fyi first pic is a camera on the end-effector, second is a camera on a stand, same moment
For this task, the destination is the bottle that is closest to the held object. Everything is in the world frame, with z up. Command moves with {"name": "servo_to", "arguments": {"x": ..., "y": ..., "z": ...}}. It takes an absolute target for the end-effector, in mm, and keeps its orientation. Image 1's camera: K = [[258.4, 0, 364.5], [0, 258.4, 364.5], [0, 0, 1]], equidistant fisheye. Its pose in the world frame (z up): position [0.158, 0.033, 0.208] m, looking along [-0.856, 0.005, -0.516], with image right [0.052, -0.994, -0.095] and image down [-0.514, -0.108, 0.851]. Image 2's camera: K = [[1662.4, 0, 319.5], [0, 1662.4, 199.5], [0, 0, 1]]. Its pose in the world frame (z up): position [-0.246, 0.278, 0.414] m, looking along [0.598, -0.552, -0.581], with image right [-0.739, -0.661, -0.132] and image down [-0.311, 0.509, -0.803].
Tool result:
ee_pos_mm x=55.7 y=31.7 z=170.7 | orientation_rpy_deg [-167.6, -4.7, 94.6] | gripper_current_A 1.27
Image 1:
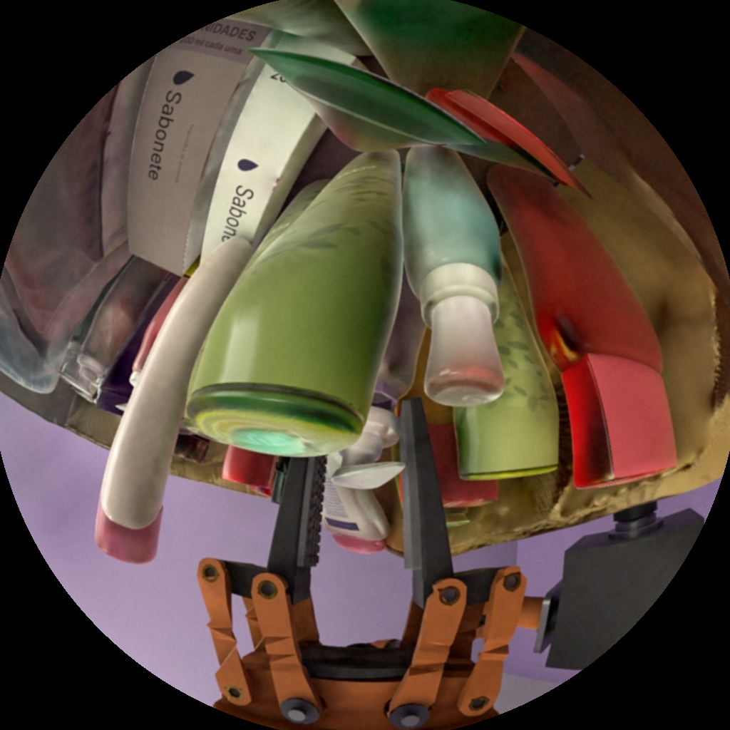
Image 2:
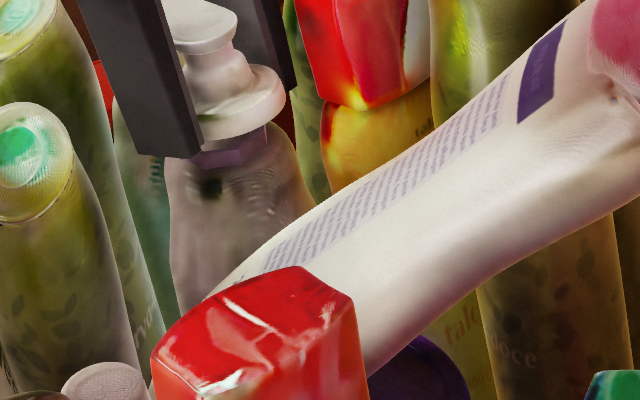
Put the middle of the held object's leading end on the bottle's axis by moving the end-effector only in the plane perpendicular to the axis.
{"name": "servo_to", "arguments": {"x": 61.6, "y": 32.0, "z": 170.7}}
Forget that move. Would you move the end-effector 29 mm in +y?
{"name": "servo_to", "arguments": {"x": 55.7, "y": 60.7, "z": 170.7}}
